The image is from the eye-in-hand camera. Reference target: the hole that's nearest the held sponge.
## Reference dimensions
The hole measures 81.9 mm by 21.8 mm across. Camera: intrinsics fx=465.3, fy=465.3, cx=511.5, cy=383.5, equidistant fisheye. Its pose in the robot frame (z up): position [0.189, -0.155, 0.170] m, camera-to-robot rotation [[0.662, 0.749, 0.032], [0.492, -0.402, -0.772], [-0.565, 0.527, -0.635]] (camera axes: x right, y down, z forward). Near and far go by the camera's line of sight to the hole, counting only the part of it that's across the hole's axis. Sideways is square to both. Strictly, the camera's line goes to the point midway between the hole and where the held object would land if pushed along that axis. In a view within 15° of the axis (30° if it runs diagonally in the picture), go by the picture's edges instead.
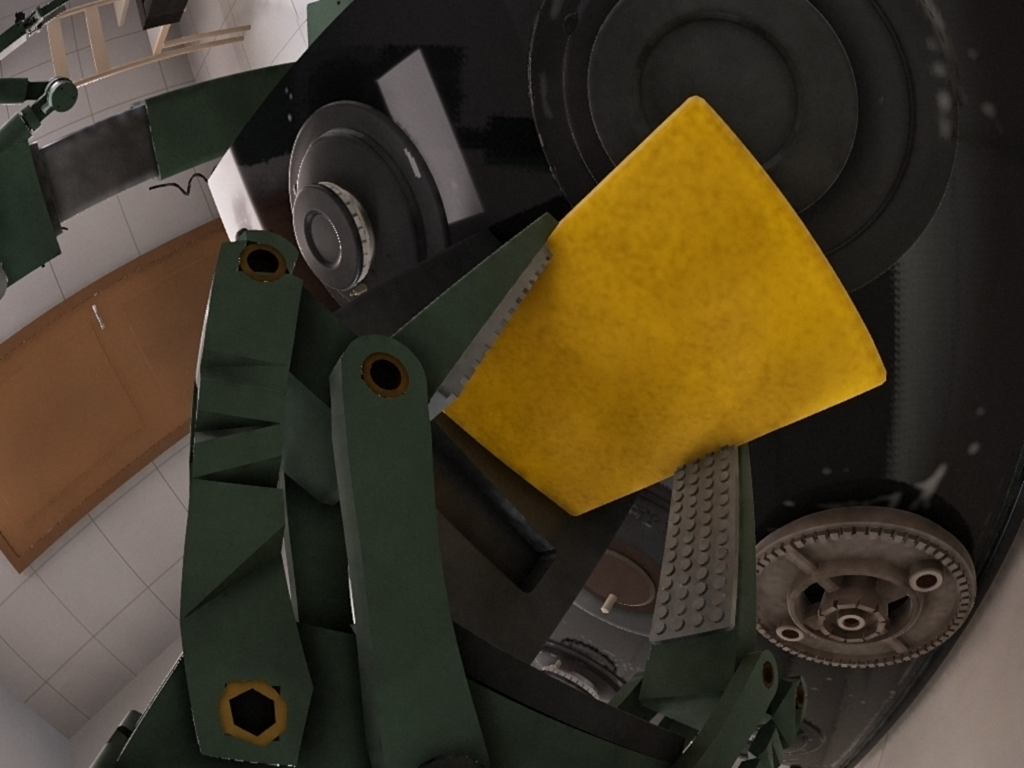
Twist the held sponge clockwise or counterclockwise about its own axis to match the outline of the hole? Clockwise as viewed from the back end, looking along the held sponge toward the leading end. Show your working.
Across its leading end, its midline runs from (416, 362) to (579, 499)
Matched to the hole, that would run from (429, 350) to (572, 515)
So it's rolled about 12° counterclockwise
Answer: clockwise
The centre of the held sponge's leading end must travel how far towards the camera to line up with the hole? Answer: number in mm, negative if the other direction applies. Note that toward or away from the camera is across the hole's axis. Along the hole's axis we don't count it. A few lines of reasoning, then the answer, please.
Leading end at (502, 436), hole at (463, 494)
Gap along the axis ≈ 4.0 mm
Pushed straight in, it lands at (497, 439)
Its miss has a component of 57.1 px away from the camera
Scale that way ≈ 2.46 px/mm
Offset = 57.1 / 2.46 = 23.2 mm
Answer: +23.2
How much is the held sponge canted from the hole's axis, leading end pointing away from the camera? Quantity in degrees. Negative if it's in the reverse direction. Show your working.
If it were straight, the held sponge would be seen about 35° from end-on
It's seen about 43° from end-on
Its back end leans 43 - 35 = 8° away from the camera, so its leading end points towards the camera
Answer: -8
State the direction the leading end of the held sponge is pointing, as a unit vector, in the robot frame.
[-0.05, -0.99, 0.14]
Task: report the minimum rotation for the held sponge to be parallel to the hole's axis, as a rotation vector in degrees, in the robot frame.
[8, 0, 3]
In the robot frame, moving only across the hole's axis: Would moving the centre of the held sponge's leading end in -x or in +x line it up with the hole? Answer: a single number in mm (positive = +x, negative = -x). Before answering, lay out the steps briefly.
Move down in the image ≈ 10.5 mm, along [0.97, 0.00, 0.23]
Move away from the camera ≈ -23.2 mm, along [0.23, 0.00, -0.97]
x: 10.5 × 0.97 + -23.2 × 0.23 = 4.8 mm
Answer: +4.8
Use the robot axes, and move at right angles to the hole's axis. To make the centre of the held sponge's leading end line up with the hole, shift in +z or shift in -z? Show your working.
Move down in the image ≈ 10.5 mm, along [0.97, 0.00, 0.23]
Move away from the camera ≈ -23.2 mm, along [0.23, 0.00, -0.97]
z: 10.5 × 0.23 + -23.2 × -0.97 = 24.9 mm
Answer: +z
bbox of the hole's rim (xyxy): [358, 386, 559, 598]
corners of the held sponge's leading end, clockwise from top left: (430, 345), (585, 480), (572, 520), (402, 380)
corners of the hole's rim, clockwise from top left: (358, 422), (403, 386), (559, 553), (527, 598)
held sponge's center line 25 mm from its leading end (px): (548, 408)
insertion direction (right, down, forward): [-0.49, 0.40, 0.77]
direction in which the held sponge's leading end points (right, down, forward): [-0.59, 0.44, 0.68]
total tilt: 8°
